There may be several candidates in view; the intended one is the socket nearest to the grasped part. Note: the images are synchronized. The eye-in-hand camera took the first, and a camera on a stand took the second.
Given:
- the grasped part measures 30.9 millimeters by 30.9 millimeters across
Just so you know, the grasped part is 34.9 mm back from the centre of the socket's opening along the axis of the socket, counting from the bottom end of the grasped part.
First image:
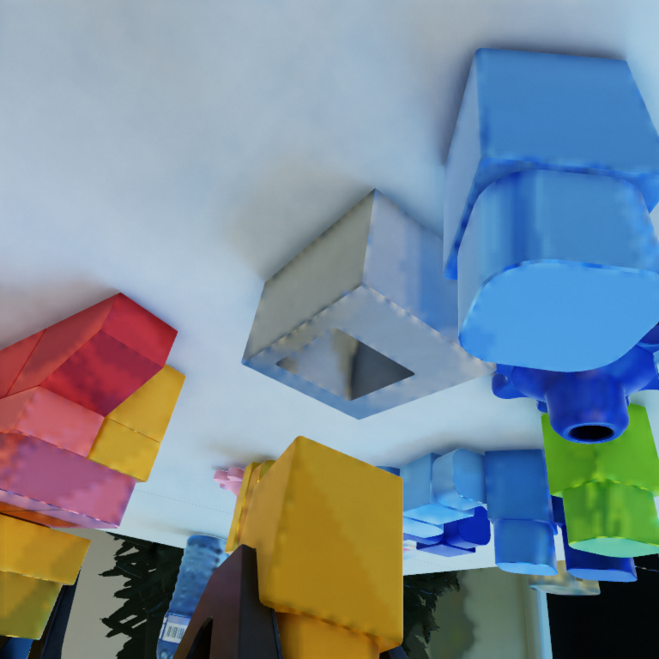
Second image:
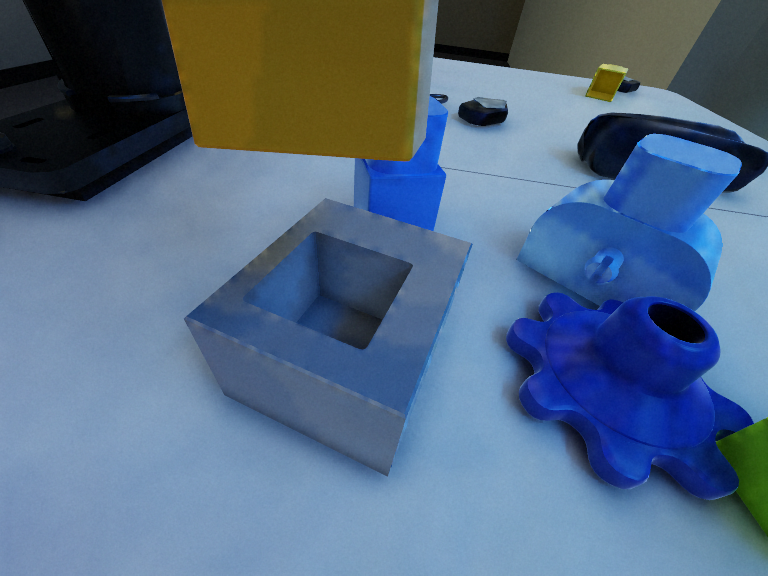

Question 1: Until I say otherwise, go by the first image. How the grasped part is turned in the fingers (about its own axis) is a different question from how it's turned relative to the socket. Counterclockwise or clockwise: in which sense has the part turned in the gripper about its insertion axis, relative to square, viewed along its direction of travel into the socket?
Counterclockwise
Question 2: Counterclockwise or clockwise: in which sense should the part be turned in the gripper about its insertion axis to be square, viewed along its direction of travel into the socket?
Clockwise
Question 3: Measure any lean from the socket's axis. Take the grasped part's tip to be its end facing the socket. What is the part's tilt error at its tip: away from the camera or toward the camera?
The tip is off by 15° away from the camera.
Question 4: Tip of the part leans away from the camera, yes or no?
Yes
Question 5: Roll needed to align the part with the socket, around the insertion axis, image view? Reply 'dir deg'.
cw 12
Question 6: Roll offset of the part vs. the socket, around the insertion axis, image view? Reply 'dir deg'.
ccw 12
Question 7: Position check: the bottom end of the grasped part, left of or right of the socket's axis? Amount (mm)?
0 mm
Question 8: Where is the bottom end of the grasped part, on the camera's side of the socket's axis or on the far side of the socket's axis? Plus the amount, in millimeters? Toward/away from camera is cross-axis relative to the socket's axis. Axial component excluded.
Far side, 2 mm
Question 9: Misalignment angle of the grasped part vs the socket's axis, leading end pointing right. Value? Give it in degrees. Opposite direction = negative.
-1
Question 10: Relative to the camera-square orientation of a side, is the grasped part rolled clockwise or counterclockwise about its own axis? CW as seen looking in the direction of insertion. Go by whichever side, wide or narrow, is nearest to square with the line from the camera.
Clockwise
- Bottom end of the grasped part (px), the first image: (325, 482)
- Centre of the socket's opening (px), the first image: (343, 368)
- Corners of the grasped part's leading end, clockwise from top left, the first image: (298, 433), (404, 478), (347, 522), (253, 487)
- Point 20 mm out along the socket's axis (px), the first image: (334, 429)
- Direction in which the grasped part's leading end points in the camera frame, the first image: [0.12, -0.65, 0.75]
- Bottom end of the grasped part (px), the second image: (331, 142)
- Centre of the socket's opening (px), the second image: (334, 280)
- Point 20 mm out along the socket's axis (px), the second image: (333, 211)
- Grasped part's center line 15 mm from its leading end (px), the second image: (327, 34)
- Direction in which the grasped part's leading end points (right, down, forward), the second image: [-0.04, 0.87, 0.50]
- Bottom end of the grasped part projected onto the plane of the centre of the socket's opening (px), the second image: (335, 285)
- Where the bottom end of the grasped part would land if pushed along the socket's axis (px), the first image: (342, 371)
